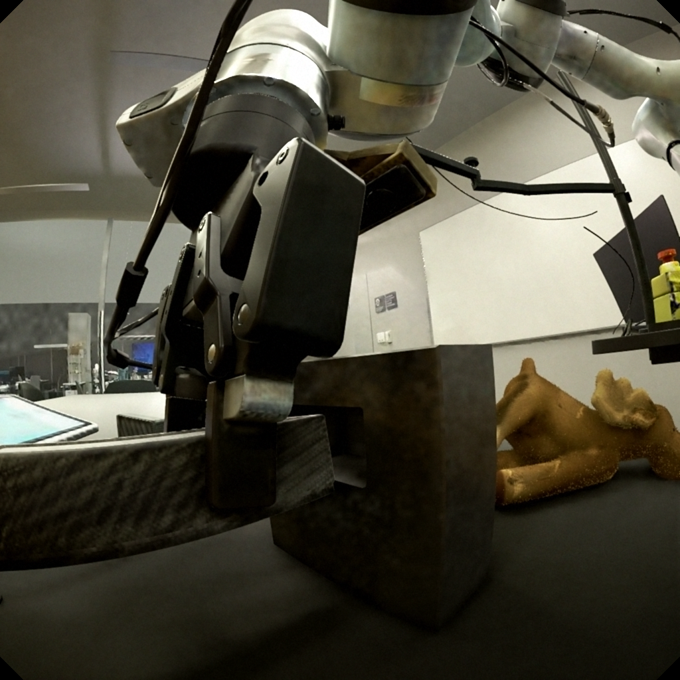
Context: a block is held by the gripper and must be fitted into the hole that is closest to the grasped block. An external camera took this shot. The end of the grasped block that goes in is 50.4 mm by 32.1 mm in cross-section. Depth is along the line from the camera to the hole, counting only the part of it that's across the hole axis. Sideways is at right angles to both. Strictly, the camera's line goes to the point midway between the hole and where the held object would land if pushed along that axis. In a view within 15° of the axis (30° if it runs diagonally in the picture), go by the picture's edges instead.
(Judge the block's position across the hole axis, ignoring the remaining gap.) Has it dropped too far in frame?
Yes
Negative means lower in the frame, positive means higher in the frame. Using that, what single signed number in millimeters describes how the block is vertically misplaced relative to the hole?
-1 mm
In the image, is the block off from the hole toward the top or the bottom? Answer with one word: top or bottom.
bottom
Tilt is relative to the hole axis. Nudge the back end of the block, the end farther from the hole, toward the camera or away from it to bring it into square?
Away from it
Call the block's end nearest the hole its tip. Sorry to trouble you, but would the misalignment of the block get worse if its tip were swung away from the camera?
Yes
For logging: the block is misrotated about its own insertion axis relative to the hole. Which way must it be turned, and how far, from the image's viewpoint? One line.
clockwise 6 degrees
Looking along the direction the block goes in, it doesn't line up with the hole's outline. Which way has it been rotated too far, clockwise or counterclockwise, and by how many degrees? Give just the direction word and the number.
counterclockwise 6
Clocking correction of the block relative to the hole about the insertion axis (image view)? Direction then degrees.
CW 6 deg
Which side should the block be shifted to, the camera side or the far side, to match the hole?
The camera side, 9 mm.
